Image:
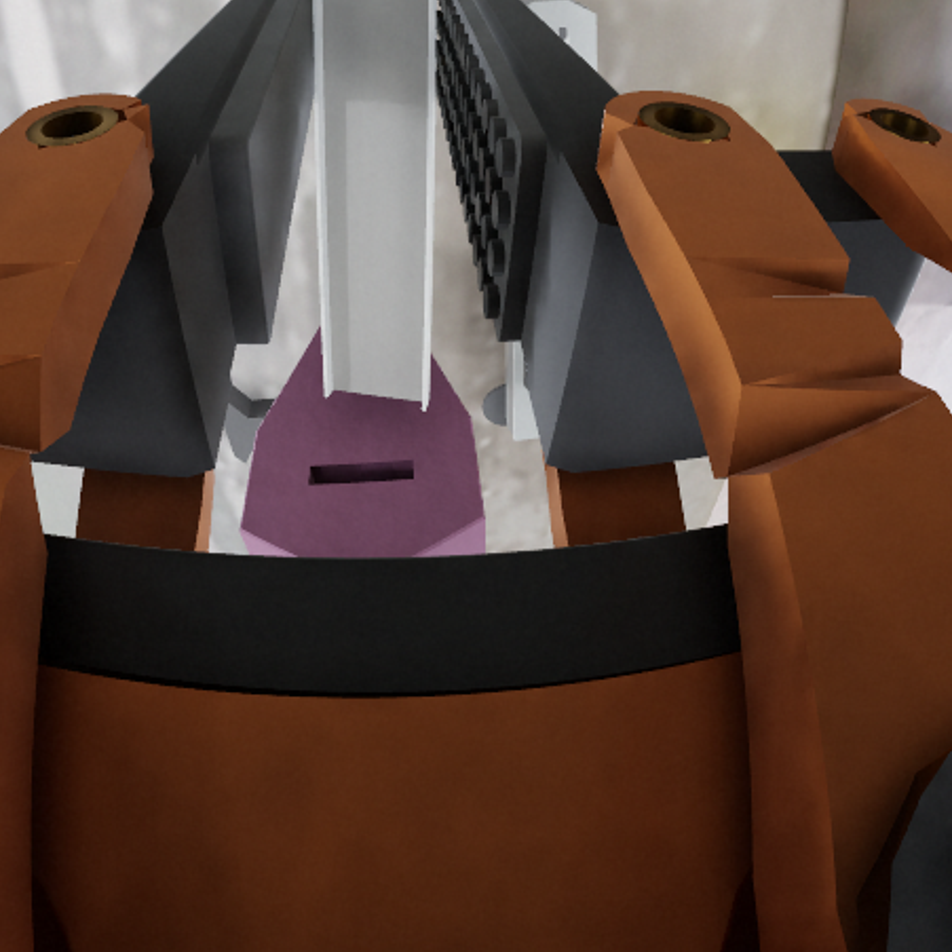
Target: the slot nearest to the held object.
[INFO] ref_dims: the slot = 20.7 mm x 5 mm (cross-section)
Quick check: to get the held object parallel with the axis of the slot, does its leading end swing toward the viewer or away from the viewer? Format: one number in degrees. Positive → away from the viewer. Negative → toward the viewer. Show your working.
If it were straight, the held object would be seen about 45° from end-on
It's seen about 56° from end-on
Its back end leans 56 - 45 = 11° away from the viewer, so its leading end points toward the viewer
Final answer: 11
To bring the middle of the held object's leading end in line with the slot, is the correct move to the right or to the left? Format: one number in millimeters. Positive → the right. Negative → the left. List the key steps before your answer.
Leading end at [376, 398], slot at [361, 472]
Gap along the axis ≈ 15.6 mm
Pushed straight in, it lands at [385, 451]
Its miss has a component of 27.3 px to the right
Scale that way ≈ 5.0 px/mm
Offset = 27.3 / 5.0 = 5.5 mm
Final answer: -5.5
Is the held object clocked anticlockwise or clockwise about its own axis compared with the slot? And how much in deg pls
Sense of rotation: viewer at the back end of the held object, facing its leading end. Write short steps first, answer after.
Across its leading end, its midline runs from [327, 391] to [427, 405]
Matched to the slot, that would run from [325, 398] to [428, 398]
So it's rolled about 14° clockwise
Final answer: Clockwise, 14°
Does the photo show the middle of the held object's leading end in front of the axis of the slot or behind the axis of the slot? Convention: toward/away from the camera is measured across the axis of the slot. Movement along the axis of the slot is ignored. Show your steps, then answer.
Leading end at [376, 398], slot at [361, 472]
Gap along the axis ≈ 15.6 mm
Pushed straight in, it lands at [385, 451]
Its miss has a component of 16.8 px away from the viewer
Scale that way ≈ 3.71 px/mm
Offset = 16.8 / 3.71 = 4.5 mm
Final answer: Behind
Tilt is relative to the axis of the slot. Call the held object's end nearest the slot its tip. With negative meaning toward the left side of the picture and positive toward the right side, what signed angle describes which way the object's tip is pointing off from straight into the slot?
-7°
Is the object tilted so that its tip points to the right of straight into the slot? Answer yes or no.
no
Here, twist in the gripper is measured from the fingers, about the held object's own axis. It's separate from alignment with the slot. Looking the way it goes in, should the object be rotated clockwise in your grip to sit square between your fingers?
No
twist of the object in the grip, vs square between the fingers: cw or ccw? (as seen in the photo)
cw
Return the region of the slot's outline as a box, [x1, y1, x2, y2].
[308, 459, 413, 484]
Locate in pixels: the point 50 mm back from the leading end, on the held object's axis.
[375, 139]
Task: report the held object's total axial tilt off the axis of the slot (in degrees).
12°
